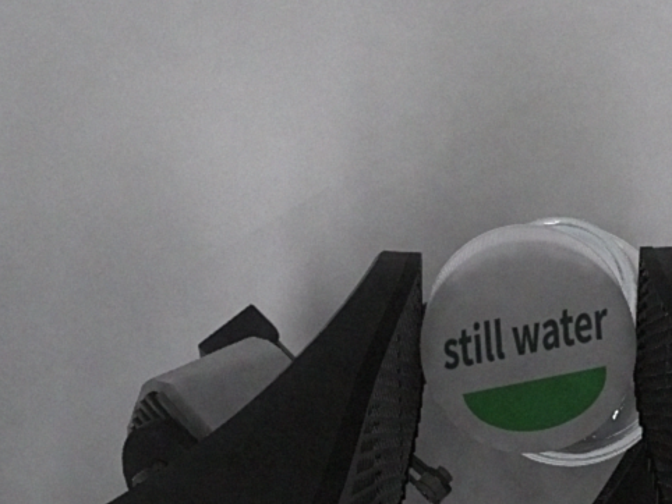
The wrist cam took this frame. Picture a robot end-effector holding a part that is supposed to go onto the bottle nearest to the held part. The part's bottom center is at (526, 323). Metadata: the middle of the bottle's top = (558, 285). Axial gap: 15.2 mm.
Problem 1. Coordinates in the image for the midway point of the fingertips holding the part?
(528, 309)
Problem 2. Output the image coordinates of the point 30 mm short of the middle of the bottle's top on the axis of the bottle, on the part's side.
(552, 244)
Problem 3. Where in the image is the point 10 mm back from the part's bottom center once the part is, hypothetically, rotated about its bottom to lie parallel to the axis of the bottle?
(522, 313)
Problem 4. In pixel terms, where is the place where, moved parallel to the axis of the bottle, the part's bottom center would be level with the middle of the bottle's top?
(532, 336)
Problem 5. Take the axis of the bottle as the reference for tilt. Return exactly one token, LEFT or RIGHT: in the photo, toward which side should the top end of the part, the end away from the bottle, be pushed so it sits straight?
LEFT
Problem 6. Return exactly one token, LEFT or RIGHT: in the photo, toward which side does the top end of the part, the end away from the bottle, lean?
RIGHT
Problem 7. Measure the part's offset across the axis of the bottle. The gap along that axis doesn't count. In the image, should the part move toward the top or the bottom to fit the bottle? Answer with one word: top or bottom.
top
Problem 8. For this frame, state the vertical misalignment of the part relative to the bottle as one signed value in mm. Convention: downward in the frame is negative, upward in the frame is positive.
-9 mm
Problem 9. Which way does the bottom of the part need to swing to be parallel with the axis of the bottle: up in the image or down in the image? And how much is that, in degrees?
26 deg down
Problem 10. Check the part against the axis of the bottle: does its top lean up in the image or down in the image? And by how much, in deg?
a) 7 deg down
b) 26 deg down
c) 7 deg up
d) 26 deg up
b
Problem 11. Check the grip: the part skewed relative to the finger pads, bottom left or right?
left
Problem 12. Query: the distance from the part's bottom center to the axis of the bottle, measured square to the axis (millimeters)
10
